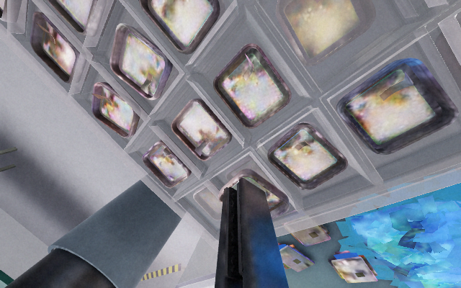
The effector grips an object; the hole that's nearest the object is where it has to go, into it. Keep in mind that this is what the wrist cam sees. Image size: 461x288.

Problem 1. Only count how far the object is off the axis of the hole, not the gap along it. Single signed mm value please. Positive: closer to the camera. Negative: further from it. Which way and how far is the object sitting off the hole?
7.9
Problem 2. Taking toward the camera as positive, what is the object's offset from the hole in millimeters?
7.9 mm
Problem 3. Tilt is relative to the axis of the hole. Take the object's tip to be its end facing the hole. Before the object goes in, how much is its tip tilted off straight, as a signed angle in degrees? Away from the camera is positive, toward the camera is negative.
-5°
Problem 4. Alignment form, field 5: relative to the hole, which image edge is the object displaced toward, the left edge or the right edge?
Right edge
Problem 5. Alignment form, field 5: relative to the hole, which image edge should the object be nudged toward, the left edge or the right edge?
Left edge
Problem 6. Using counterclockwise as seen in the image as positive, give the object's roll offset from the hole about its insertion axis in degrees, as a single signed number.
11
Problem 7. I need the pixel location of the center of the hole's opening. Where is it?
(250, 196)
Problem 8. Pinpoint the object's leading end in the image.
(253, 194)
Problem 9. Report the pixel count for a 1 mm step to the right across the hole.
1.2
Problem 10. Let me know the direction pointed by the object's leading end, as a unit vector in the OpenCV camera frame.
[0.19, -0.48, 0.86]
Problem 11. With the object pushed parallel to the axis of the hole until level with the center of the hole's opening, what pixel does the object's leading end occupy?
(253, 189)
